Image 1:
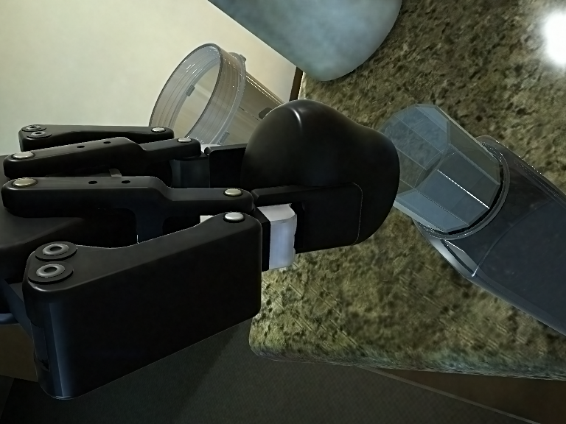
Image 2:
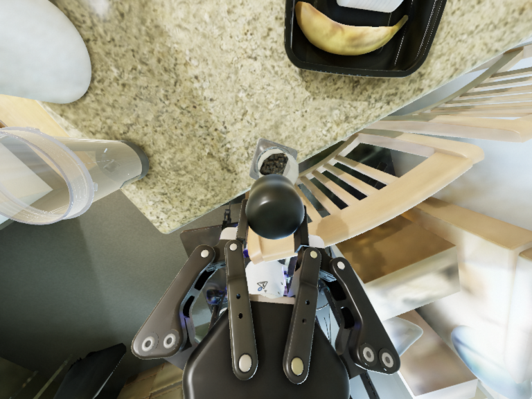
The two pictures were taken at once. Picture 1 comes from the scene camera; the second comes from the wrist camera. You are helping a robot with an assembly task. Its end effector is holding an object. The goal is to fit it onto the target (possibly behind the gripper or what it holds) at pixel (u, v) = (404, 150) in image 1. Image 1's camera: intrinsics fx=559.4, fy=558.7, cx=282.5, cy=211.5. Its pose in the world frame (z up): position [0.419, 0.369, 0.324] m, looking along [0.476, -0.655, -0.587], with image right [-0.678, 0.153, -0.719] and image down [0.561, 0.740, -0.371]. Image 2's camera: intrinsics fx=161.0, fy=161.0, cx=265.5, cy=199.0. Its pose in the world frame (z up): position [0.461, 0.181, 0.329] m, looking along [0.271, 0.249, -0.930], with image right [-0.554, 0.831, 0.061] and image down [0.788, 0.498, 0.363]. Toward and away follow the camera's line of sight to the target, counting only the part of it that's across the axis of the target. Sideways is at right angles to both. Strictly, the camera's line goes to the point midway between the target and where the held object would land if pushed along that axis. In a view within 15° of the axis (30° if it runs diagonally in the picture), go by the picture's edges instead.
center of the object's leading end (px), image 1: (355, 187)
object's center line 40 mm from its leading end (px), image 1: (270, 157)
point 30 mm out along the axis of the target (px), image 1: (354, 112)
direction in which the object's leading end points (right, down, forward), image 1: [0.81, 0.24, 0.54]
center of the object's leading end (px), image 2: (272, 196)
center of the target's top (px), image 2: (278, 172)
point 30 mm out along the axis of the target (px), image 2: (283, 180)
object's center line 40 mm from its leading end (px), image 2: (275, 221)
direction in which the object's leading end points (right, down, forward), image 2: [-0.02, -0.51, 0.86]
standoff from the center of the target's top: 7.2 mm
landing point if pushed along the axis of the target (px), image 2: (272, 193)
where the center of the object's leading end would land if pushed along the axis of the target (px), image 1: (366, 194)
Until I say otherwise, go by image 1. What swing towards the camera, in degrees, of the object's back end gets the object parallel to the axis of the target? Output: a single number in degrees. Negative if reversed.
1
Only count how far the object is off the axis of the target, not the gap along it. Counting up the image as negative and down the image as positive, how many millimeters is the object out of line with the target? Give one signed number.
+22.4 mm
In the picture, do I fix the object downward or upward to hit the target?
Fix it upward in the picture.
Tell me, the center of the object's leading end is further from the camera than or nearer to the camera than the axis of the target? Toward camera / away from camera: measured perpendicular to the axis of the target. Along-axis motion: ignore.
further
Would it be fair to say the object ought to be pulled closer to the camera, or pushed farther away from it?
pulled
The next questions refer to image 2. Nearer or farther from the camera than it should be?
farther
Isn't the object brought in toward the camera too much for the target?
No
